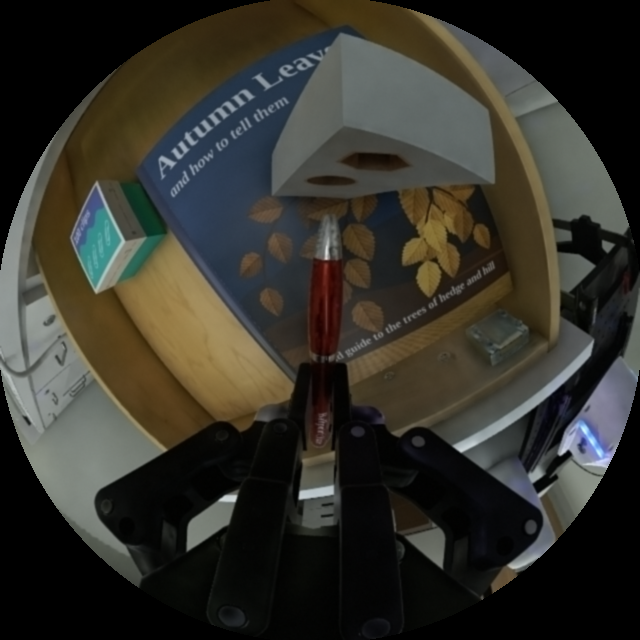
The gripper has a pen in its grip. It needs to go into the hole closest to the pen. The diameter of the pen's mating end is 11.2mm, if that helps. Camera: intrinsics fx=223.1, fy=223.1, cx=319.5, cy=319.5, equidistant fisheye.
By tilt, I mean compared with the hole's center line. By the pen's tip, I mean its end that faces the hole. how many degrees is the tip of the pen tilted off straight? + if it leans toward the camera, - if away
+5°
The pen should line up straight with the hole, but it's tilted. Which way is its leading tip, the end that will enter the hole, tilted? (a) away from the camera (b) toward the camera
b
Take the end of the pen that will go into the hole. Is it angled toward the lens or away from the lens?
Toward the lens
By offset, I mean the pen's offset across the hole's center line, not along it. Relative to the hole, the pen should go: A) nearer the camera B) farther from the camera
B
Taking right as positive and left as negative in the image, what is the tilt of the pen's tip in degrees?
2°
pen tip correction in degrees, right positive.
-2
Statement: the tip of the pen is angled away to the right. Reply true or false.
true
